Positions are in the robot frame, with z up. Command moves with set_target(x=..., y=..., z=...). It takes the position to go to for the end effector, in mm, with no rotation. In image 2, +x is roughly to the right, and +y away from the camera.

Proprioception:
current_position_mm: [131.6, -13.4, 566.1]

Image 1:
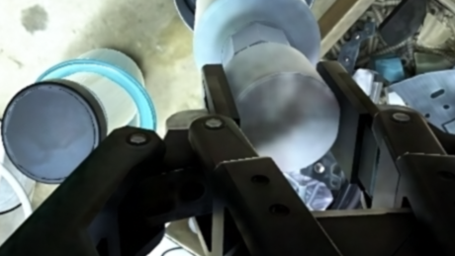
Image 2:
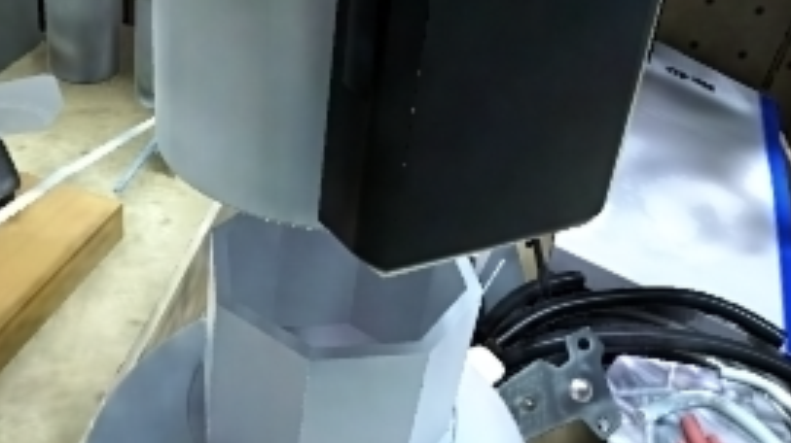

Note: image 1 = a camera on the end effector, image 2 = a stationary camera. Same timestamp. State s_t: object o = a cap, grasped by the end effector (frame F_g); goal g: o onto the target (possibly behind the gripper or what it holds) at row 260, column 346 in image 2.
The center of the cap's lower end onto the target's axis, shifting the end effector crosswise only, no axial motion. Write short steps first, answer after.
Now at [131.6, -13.4, 566.1]
Move by [1.6, 1.3, 0.0]
x: 131.6 + 1.6 = 133.2
y: -13.4 + 1.3 = -12.1
z: 566.1 + 0.0 = 566.1
Final answer: set_target(x=133.2, y=-12.1, z=566.1)
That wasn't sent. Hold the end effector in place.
set_target(x=131.6, y=-13.4, z=566.1)
